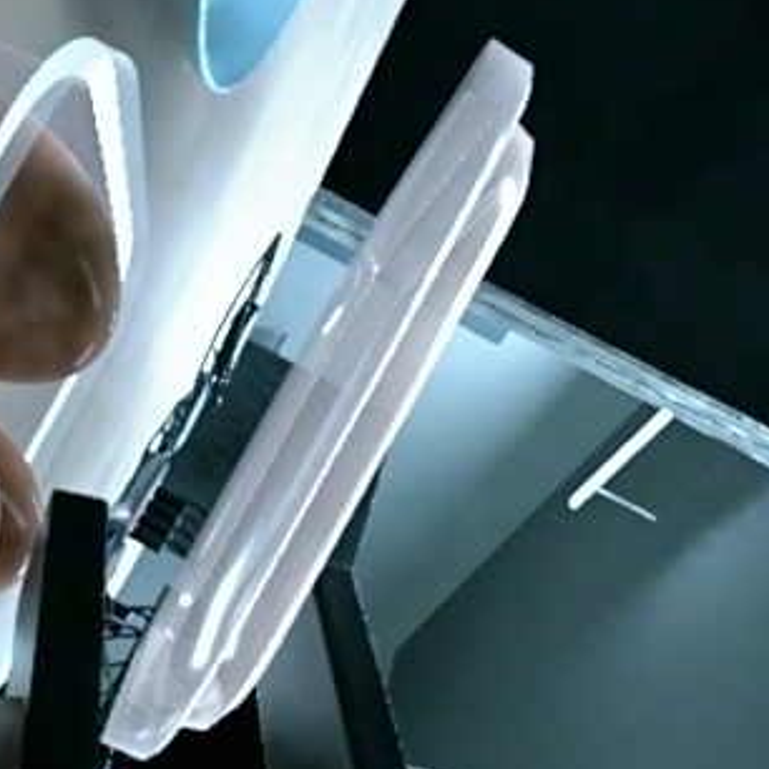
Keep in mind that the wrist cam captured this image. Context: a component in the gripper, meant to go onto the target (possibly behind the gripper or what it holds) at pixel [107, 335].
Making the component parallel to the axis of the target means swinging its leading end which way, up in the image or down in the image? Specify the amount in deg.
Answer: 1° down

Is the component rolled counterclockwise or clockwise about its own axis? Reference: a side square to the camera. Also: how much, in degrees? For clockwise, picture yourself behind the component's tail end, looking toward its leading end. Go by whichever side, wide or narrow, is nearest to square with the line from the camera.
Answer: 8° clockwise

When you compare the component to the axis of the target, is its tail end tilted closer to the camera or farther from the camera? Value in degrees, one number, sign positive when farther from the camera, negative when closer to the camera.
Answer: 1

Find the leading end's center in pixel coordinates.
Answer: (268, 421)

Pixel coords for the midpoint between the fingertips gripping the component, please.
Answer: (185, 587)

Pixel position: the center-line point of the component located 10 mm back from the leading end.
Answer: (320, 450)

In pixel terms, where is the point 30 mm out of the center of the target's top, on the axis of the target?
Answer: (268, 419)

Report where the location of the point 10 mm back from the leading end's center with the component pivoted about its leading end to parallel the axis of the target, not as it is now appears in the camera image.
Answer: (321, 449)

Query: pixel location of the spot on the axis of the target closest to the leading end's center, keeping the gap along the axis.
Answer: (269, 420)

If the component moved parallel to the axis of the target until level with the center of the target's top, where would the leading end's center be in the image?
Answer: (108, 338)
